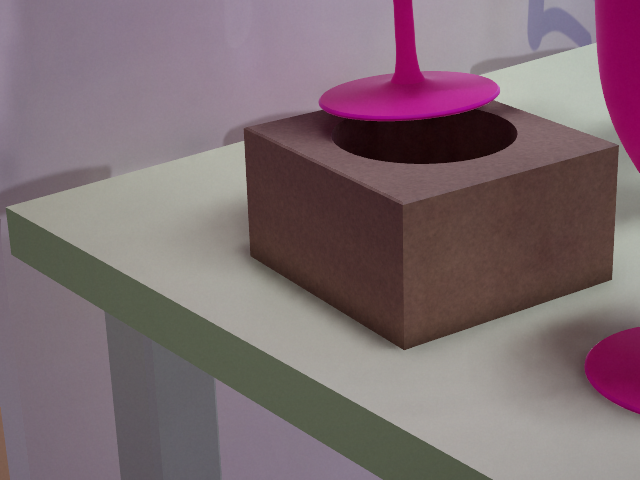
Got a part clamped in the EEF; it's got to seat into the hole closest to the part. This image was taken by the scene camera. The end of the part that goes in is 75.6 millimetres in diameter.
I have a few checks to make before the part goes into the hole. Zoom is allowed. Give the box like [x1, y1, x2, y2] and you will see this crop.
[180, 0, 530, 350]
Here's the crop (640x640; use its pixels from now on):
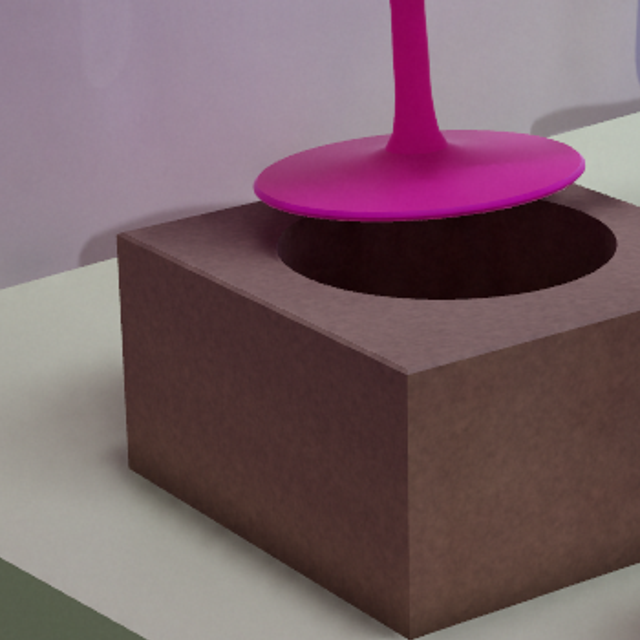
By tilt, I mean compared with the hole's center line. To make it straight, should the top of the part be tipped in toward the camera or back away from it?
It should be tipped 2.9 degrees in toward the camera.
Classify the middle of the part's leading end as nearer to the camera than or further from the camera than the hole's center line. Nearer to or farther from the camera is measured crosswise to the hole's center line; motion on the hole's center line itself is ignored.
further
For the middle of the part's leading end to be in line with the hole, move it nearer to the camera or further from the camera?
nearer
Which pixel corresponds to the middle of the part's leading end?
(418, 177)
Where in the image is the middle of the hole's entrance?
(445, 242)
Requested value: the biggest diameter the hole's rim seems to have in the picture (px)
340 px
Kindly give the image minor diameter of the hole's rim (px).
108 px
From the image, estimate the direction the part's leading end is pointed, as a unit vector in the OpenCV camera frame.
[0.08, 0.94, 0.33]
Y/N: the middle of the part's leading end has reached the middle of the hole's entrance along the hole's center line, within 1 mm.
no
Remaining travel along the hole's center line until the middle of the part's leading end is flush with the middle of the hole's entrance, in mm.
12 mm
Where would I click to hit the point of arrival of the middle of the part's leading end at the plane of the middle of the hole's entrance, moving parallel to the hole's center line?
(419, 227)
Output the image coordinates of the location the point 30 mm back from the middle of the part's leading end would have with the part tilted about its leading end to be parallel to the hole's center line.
(417, 49)
